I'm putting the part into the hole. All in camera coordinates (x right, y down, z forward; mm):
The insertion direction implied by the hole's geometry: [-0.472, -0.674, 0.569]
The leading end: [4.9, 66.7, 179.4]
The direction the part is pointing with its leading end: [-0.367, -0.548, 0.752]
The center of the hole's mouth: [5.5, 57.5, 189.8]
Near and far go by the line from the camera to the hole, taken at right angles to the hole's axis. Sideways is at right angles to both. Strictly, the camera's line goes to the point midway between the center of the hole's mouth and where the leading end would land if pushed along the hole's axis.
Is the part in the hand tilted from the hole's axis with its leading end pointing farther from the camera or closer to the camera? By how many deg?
farther, 14°
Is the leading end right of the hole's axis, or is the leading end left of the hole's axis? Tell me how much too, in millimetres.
left, 6.4 mm
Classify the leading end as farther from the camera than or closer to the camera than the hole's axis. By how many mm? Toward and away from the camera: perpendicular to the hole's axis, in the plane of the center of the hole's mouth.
closer, 3.4 mm
